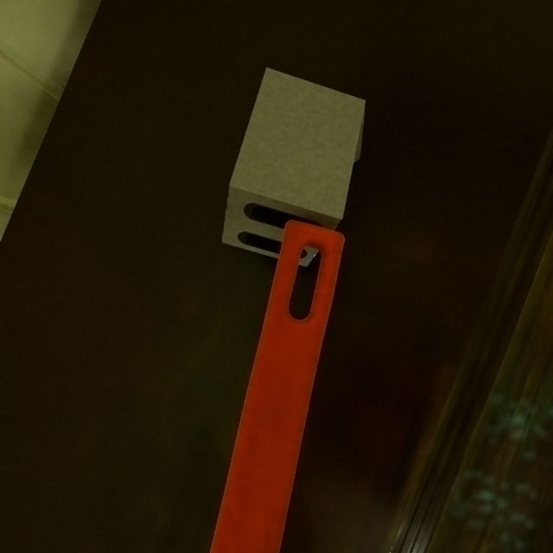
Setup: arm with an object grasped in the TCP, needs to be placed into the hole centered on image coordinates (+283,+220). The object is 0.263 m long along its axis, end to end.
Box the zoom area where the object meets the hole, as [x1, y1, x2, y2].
[210, 150, 510, 450]
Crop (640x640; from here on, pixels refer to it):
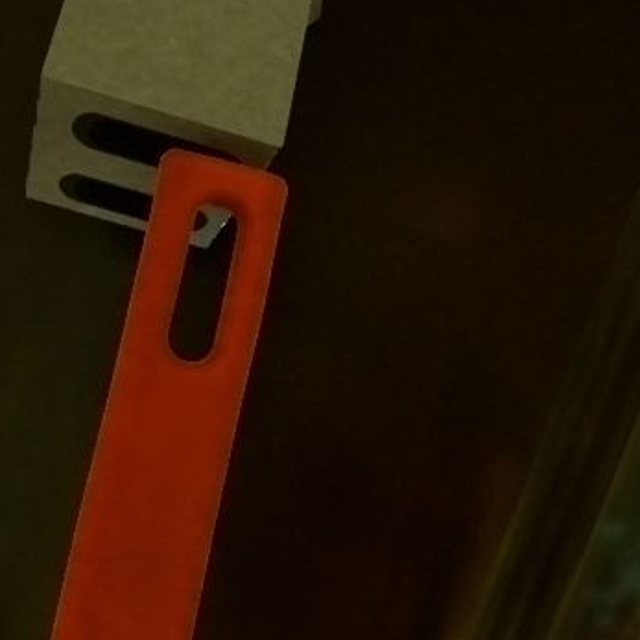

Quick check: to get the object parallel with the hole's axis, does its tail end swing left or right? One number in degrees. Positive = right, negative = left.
-1
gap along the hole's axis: 4 mm
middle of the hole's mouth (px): x=157, y=150
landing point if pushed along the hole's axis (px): x=231, y=143
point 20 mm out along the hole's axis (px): x=130, y=254

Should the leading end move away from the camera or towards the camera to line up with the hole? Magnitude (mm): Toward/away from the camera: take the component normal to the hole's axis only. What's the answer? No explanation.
away, 8 mm

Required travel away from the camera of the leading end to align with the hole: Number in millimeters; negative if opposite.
8
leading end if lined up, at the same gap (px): x=152, y=168

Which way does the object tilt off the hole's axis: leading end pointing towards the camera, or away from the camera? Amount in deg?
towards, 7 degrees

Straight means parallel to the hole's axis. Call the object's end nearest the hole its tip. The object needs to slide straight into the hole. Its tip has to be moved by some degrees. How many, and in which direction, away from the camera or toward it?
7 degrees, away from the camera.
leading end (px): x=227, y=162
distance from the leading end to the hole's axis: 14 mm
